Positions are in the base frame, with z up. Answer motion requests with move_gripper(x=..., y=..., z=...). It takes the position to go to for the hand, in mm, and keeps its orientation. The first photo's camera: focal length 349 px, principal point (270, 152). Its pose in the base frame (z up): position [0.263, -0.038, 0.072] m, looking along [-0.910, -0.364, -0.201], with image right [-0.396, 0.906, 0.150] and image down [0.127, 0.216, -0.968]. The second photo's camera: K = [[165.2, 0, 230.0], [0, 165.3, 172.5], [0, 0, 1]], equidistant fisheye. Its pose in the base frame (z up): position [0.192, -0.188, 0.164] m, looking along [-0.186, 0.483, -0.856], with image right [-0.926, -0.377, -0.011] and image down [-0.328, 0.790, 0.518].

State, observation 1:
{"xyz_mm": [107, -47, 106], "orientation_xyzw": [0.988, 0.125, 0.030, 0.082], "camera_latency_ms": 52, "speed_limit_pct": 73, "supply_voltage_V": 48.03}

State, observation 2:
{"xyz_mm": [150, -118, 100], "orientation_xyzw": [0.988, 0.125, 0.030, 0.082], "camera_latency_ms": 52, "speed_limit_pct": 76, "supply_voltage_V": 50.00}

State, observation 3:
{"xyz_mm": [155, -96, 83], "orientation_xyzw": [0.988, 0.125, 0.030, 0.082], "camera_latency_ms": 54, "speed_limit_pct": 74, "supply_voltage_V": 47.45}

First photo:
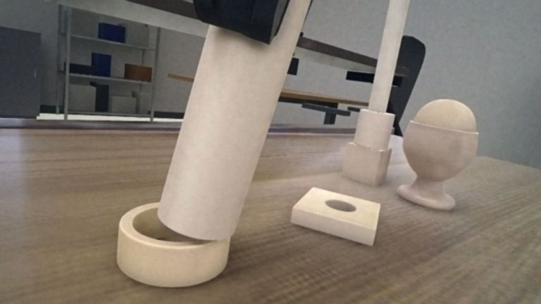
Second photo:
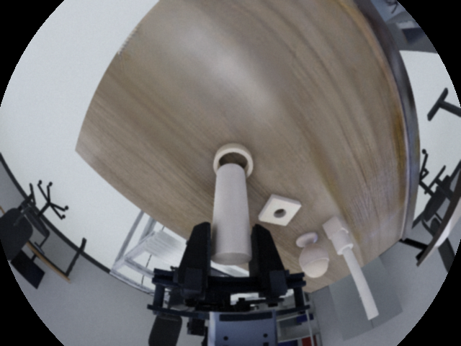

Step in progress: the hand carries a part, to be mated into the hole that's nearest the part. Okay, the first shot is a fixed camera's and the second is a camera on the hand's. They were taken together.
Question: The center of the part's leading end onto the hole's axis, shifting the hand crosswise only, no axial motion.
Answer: move_gripper(x=156, y=-104, z=83)
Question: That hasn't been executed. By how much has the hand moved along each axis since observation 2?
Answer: [5, 22, -17]
